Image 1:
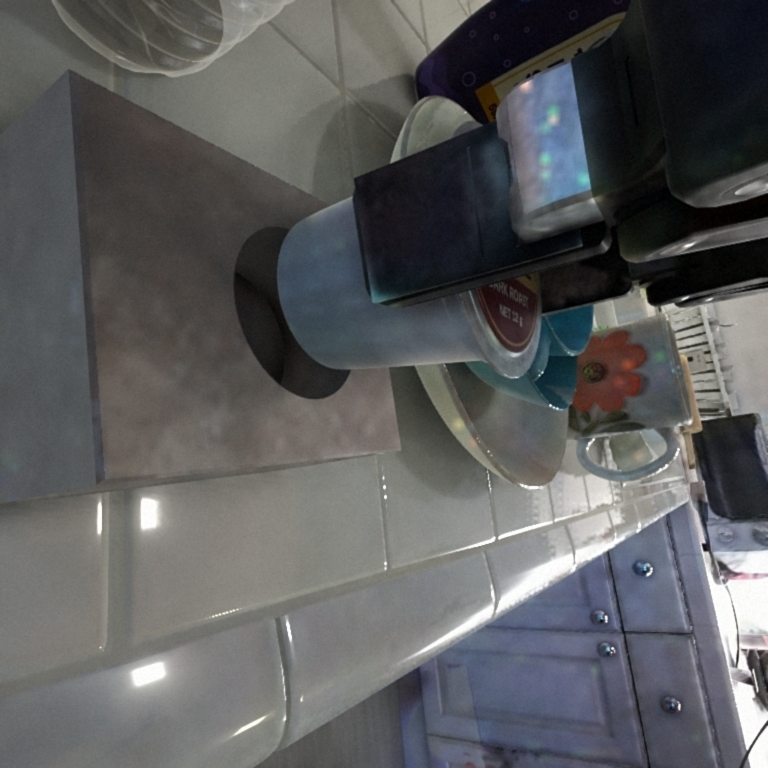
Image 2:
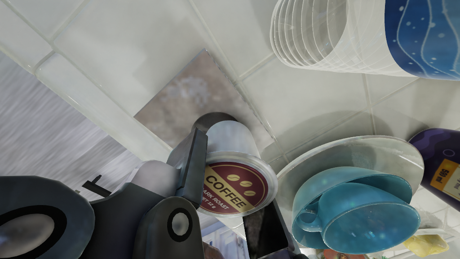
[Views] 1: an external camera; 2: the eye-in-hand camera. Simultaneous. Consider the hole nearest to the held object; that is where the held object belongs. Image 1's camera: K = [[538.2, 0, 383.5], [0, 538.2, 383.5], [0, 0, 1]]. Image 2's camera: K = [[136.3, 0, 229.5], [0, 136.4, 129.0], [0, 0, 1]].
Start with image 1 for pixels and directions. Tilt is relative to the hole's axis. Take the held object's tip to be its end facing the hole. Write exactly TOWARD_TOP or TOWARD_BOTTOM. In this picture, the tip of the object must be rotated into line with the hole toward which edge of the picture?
TOWARD_BOTTOM

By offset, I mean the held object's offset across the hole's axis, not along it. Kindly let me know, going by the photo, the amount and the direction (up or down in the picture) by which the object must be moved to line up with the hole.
Down, 1.9 mm

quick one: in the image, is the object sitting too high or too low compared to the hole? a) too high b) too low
a

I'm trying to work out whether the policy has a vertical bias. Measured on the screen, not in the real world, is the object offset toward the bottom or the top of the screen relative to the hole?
Top

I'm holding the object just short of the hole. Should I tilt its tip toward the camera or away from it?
Toward the camera.

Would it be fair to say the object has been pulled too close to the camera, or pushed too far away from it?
pushed

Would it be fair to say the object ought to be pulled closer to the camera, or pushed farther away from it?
pulled
